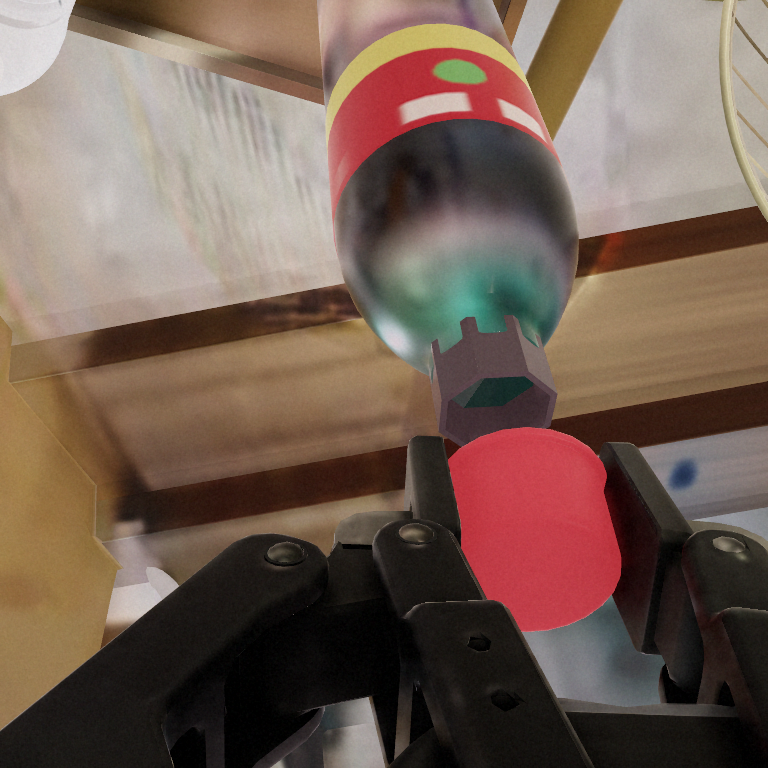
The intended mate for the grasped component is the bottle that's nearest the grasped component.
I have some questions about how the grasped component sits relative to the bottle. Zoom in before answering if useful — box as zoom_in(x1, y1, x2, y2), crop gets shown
zoom_in(330, 330, 690, 690)
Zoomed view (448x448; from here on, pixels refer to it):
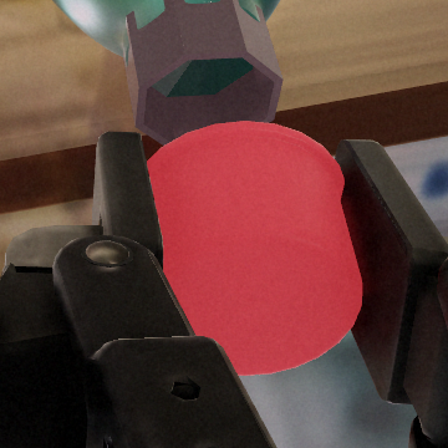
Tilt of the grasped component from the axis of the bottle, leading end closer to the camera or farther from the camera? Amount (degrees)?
farther, 9°
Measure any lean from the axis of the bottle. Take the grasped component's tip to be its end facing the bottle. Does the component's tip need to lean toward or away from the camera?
It needs to lean toward the camera.
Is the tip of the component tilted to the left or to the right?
The tip is tilted to the right.
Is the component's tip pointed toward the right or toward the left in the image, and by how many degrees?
Toward the right, 3°
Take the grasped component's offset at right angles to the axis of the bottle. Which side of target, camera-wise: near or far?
Near.
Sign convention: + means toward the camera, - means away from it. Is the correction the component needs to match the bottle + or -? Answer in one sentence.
The correction is -.
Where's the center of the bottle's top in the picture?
(207, 104)
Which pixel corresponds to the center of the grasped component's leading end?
(235, 203)
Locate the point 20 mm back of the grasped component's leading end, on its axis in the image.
(252, 305)
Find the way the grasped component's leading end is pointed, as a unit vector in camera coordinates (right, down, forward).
[0.01, -0.60, 0.80]
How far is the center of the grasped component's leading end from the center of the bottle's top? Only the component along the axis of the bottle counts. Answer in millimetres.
24 mm
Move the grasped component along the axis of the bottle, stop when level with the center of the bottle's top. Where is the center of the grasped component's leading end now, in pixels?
(206, 88)
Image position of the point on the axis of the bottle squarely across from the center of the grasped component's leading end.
(236, 218)
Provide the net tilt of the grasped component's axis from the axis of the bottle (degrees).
10°
